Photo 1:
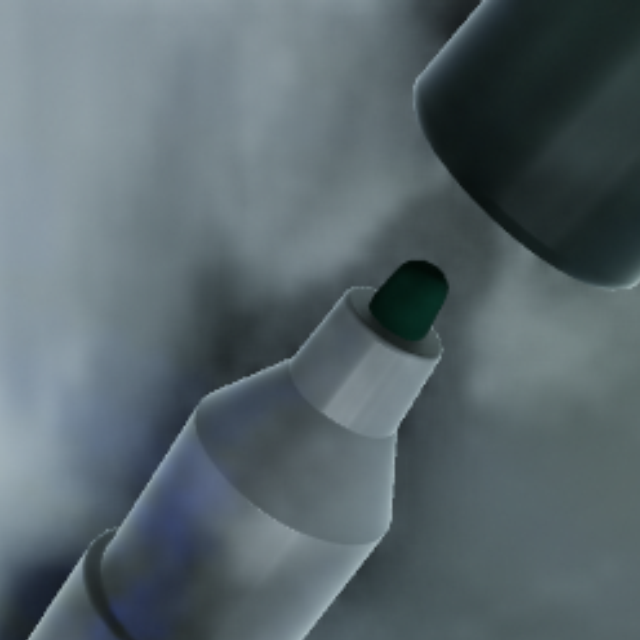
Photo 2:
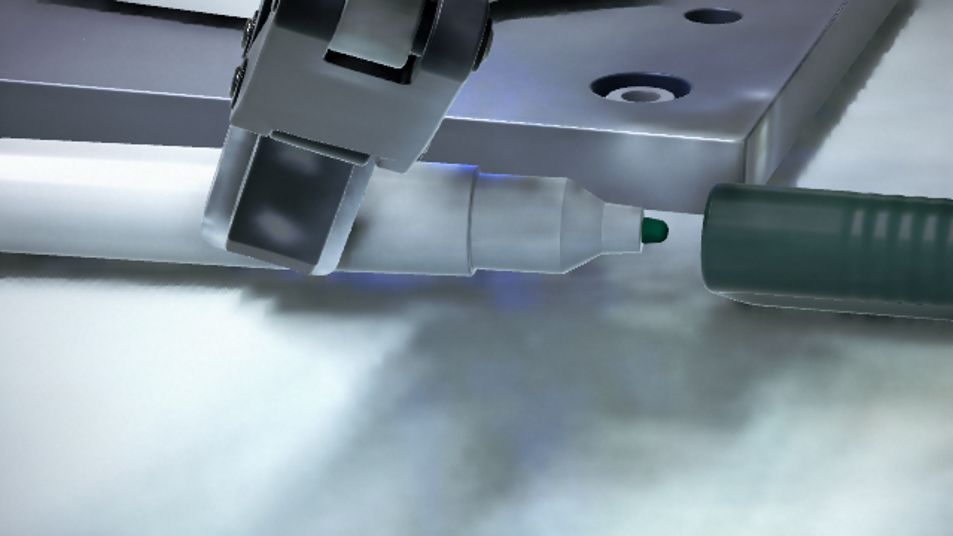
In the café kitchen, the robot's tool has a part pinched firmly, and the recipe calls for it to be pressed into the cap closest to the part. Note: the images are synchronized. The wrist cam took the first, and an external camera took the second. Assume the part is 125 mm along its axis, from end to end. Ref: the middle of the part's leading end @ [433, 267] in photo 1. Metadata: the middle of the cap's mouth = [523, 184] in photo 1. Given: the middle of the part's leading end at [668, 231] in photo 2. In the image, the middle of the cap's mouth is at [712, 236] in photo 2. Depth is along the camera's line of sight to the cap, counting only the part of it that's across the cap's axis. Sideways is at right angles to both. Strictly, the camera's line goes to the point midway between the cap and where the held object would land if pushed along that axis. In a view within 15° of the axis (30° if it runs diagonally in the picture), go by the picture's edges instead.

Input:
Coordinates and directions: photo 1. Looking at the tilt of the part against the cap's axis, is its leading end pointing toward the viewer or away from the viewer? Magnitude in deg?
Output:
away, 1°
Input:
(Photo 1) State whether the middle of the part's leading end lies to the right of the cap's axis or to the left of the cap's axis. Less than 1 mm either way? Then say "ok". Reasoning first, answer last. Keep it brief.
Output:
Leading end at [433, 267], cap at [523, 184]
Gap along the axis ≈ 7.0 mm
Pushed straight in, it lands at [516, 179]
Its miss has a component of 8.6 px to the left
Scale that way ≈ 17.56 px/mm
Offset = 8.6 / 17.56 = 0.5 mm
So: ok
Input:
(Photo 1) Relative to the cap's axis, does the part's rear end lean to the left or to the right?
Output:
right
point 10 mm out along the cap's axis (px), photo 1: [407, 307]
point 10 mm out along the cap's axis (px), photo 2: [648, 232]
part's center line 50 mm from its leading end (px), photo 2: [350, 213]
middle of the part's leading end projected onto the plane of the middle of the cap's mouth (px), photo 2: [712, 235]
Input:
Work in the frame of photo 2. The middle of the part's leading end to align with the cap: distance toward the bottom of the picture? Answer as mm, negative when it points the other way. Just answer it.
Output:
+0.3
